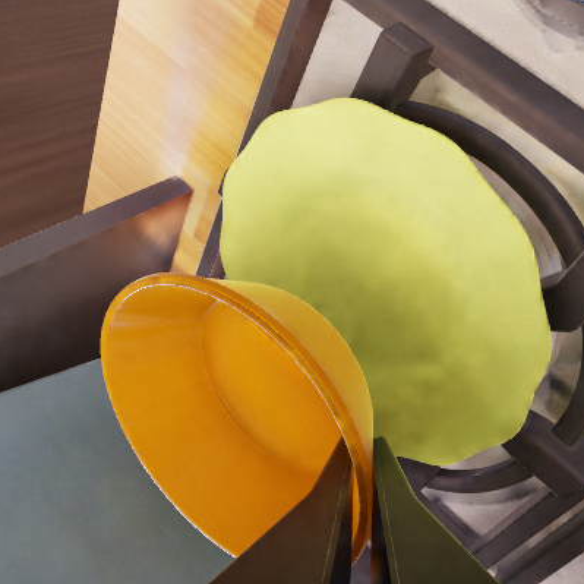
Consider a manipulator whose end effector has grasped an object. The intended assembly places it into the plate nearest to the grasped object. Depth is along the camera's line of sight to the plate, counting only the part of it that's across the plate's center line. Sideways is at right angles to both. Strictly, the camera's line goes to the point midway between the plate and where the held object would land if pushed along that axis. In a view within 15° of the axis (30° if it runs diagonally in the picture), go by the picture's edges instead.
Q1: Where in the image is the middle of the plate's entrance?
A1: (353, 302)
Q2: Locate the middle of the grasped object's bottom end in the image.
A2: (285, 377)
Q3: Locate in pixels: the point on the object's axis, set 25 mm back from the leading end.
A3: (222, 432)
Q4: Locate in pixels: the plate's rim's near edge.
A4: (462, 221)
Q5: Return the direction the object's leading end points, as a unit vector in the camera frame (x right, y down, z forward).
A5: [0.60, -0.44, 0.67]
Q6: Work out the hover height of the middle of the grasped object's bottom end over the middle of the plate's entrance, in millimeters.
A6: 20.7 mm
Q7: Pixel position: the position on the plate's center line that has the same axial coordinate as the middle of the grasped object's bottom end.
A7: (304, 336)
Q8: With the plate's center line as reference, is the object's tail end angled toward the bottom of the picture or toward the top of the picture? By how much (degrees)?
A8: down, 3 degrees
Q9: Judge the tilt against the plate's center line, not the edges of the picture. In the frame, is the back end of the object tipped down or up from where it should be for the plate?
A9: down
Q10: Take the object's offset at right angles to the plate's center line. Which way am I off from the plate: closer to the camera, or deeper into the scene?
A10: Deeper into the scene.
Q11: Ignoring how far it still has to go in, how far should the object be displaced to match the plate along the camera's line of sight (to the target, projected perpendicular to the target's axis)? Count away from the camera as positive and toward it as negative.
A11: -15.2 mm
